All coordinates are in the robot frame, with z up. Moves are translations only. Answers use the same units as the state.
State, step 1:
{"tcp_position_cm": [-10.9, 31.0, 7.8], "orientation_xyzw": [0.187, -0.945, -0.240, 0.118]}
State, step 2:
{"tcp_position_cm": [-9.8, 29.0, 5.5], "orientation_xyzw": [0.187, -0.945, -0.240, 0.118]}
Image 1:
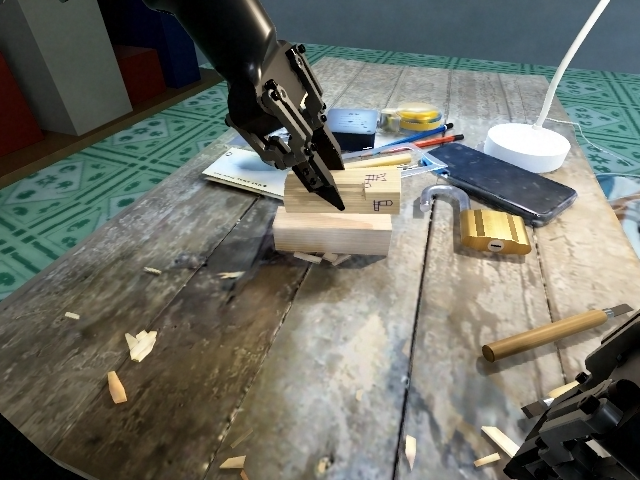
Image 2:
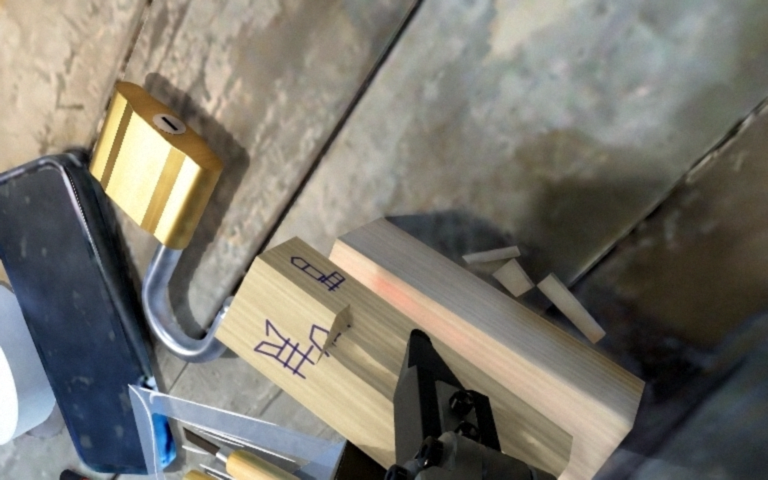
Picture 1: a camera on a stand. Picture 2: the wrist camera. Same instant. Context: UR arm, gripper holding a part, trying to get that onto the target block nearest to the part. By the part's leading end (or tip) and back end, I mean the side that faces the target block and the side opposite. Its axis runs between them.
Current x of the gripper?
-9.8
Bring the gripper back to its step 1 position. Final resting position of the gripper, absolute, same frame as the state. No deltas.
[-10.9, 31.0, 7.8]
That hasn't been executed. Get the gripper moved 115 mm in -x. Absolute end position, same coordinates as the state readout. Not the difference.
[-21.3, 29.0, 5.5]
